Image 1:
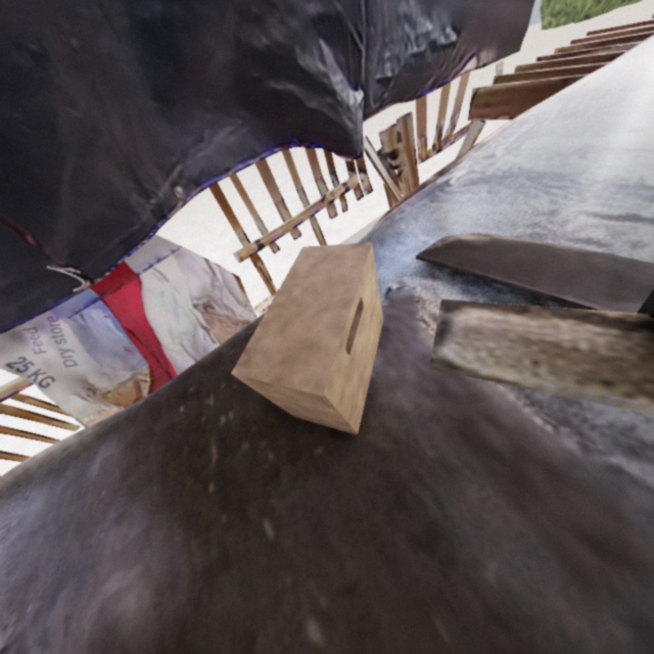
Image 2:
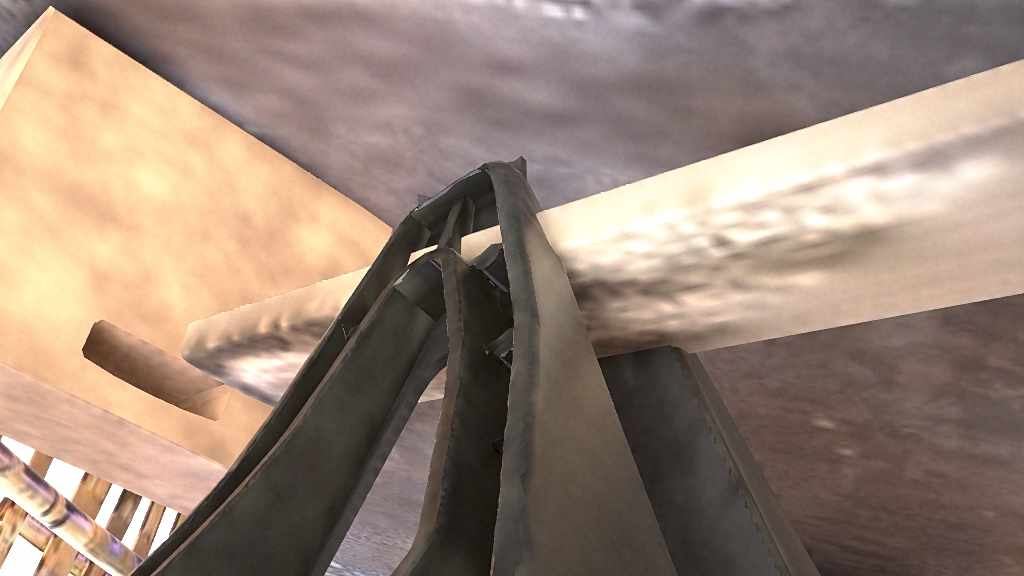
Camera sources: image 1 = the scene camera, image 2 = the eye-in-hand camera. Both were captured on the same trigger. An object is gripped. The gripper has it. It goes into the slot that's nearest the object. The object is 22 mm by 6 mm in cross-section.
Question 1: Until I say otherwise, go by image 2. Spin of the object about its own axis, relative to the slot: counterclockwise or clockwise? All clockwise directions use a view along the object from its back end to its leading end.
counterclockwise
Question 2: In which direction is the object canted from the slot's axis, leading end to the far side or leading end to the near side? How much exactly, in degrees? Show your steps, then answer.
If it were straight, the object would be seen about 31° from end-on
It's seen about 34° from end-on
Its back end leans 34 - 31 = 3° to the far side, so its leading end points to the near side
Answer: near side, 3°
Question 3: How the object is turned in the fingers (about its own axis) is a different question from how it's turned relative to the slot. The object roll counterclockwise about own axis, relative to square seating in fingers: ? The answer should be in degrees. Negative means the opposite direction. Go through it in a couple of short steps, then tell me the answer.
Across its leading end, its midline runs from [248, 395] to [261, 353]
Square in the fingers, that would run from [245, 394] to [263, 354]
So it's rolled about 8° counterclockwise
Answer: 8
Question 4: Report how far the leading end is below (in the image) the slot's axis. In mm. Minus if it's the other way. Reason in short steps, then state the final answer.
Leading end at [254, 374], slot at [158, 373]
Gap along the axis ≈ 26.1 mm
Pushed straight in, it lands at [164, 406]
Its miss has a component of 33.4 px toward the bottom of the picture
Scale that way ≈ 6.9 px/mm
Offset = 33.4 / 6.9 = 4.8 mm
Answer: 4.8
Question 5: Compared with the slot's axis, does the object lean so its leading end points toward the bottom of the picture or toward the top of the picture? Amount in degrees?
up, 4°
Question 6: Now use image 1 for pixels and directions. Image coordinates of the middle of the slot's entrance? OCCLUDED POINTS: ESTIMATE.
[355, 324]
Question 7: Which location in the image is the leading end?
[435, 331]
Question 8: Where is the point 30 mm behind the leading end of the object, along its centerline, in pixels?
[578, 350]
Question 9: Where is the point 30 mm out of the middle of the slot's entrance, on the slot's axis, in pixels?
[449, 333]
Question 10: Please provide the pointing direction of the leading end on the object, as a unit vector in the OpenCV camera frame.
[-0.88, -0.14, 0.45]
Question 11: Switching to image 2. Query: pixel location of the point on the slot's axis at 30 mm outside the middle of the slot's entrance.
[262, 331]
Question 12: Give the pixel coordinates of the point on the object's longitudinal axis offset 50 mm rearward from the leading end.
[529, 308]
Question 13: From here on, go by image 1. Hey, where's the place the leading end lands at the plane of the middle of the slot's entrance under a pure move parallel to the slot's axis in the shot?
[351, 324]
